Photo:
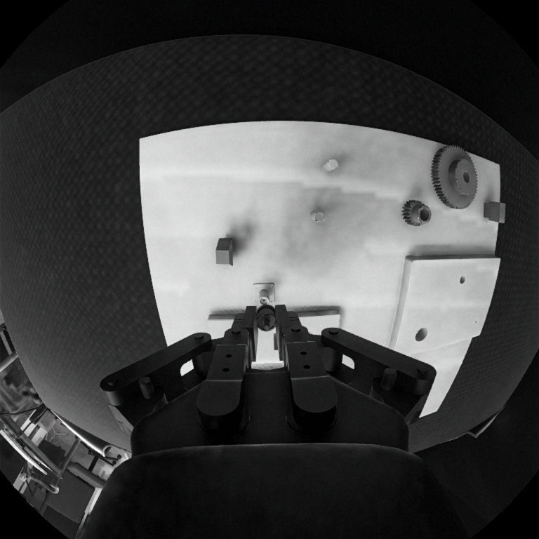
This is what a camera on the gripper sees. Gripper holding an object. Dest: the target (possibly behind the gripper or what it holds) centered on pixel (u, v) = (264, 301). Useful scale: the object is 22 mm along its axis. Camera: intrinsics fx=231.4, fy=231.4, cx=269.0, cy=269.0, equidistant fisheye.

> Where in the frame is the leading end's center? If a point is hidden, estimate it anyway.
[266, 313]
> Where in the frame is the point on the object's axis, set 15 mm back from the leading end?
[266, 322]
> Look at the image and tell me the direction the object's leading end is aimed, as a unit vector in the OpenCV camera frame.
[-0.02, -0.22, 0.97]
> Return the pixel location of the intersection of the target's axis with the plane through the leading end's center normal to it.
[263, 311]
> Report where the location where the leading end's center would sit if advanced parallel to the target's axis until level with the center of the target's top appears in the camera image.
[266, 303]
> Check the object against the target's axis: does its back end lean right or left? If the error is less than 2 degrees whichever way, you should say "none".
none
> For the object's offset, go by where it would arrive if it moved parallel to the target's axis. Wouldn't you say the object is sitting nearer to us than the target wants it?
No
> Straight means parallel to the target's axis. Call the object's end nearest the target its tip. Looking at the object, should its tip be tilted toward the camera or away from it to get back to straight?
toward
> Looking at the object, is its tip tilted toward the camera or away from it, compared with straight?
away
